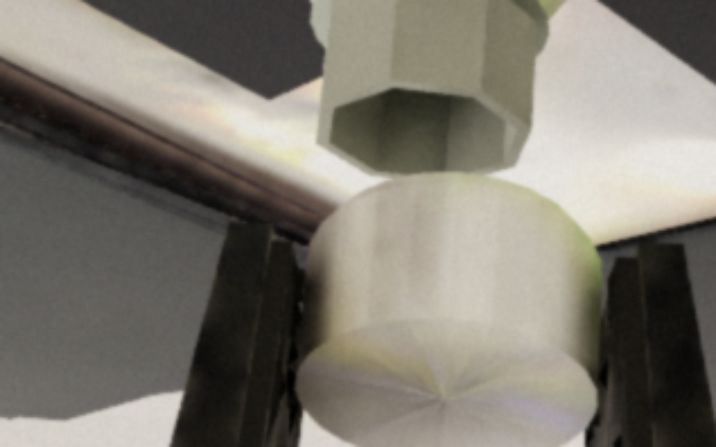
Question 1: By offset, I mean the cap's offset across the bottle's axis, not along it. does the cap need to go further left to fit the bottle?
yes
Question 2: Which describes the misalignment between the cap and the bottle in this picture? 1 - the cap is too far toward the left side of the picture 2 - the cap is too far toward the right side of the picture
2
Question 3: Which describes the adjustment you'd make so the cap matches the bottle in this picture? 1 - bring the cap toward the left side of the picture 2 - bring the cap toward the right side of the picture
1
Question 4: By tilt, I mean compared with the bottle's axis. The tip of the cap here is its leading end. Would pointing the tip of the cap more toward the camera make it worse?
No
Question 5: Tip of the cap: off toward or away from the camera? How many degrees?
Away, 12.3°
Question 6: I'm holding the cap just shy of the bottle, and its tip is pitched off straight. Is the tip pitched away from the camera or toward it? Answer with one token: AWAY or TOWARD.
AWAY
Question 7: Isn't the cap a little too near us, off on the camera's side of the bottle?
Yes
